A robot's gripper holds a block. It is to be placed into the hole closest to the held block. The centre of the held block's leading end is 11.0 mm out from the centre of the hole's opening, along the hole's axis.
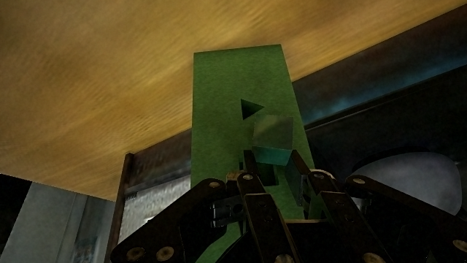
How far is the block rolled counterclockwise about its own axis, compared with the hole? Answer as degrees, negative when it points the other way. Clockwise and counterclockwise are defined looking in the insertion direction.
-13
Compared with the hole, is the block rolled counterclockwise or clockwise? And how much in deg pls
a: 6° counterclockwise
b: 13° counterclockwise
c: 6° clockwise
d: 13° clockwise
d
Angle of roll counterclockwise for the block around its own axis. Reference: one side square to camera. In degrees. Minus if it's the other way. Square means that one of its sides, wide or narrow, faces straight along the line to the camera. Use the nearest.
4
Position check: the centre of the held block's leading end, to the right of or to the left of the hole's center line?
right
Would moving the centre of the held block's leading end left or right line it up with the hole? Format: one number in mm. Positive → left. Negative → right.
7.6
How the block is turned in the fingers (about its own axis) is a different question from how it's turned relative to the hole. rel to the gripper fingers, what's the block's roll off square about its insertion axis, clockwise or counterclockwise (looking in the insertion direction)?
clockwise
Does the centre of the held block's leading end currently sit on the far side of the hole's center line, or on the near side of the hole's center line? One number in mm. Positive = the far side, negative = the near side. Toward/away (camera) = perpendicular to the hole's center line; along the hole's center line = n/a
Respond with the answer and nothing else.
13.2
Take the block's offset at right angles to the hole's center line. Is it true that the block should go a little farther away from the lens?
No
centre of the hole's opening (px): (257, 169)
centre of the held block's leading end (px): (270, 148)
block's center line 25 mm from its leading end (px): (273, 131)
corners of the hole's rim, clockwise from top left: (238, 154), (273, 151), (279, 185), (241, 188)
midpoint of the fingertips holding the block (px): (268, 162)
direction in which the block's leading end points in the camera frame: [0.05, 0.51, 0.86]
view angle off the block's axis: 27°
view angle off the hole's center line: 23°
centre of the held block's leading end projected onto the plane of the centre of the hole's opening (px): (269, 154)
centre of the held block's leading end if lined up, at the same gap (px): (258, 163)
